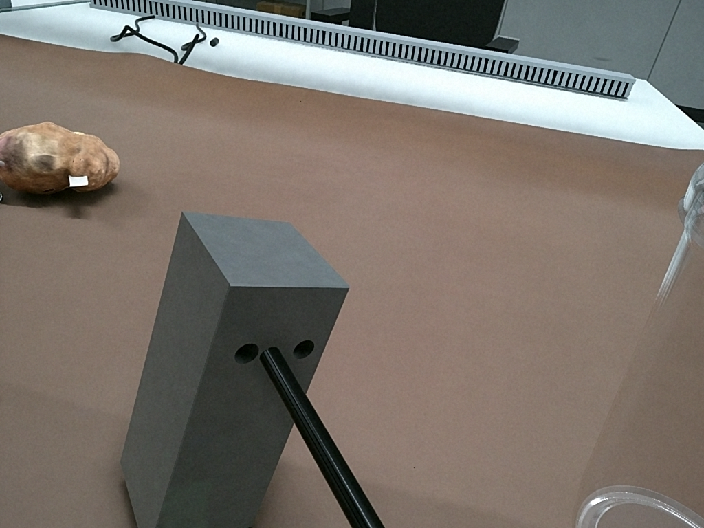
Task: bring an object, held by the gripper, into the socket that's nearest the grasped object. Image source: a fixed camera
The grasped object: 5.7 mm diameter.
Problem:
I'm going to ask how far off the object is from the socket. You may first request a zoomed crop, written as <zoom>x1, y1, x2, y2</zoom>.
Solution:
<zoom>220, 290, 360, 430</zoom>
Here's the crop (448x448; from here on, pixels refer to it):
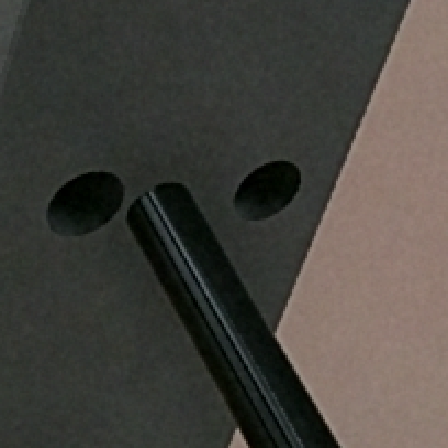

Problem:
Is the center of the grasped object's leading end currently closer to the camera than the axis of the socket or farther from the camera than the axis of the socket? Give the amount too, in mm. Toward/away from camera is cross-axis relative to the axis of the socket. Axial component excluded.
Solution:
1.4 mm closer

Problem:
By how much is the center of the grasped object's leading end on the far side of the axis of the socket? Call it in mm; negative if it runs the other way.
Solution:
-1.4

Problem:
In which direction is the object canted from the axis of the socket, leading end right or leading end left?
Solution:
Right

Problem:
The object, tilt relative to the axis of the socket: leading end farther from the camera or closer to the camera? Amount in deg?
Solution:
4° closer
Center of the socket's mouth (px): [85, 204]
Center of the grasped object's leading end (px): [158, 208]
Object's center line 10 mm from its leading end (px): [208, 295]
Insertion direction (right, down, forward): [-0.52, -0.51, 0.69]
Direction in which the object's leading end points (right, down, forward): [-0.50, -0.58, 0.65]
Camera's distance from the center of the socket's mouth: 14.7 cm
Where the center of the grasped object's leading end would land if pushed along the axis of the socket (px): [129, 163]
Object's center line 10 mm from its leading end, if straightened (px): [210, 288]
